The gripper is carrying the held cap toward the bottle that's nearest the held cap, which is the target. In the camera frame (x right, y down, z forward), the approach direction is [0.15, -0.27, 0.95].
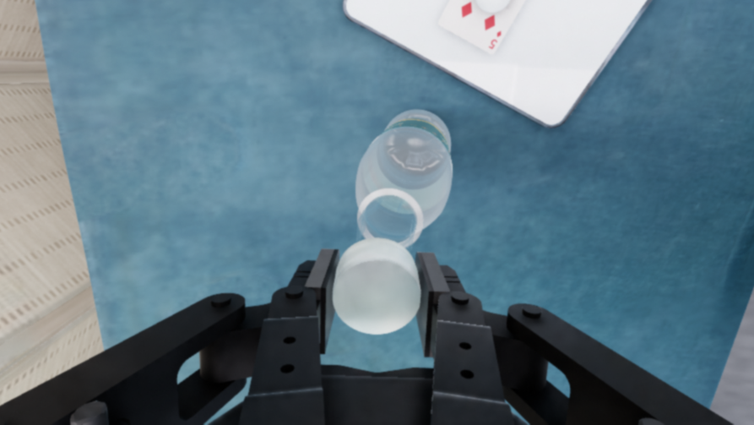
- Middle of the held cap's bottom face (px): [376, 272]
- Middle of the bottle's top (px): [384, 235]
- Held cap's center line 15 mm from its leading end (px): [376, 296]
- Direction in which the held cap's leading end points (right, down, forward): [-0.01, -0.33, 0.94]
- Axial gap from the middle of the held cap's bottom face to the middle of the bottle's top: 17.8 mm
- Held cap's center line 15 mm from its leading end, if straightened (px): [369, 294]
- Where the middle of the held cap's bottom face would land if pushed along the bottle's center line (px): [383, 252]
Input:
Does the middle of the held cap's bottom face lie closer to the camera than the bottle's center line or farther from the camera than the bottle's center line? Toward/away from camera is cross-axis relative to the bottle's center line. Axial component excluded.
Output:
Farther
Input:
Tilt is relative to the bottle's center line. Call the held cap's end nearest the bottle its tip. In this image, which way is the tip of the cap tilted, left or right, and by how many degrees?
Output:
Left, 9.9 degrees
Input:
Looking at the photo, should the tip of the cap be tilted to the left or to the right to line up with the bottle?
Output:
To the right.
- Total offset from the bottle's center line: 7.8 mm
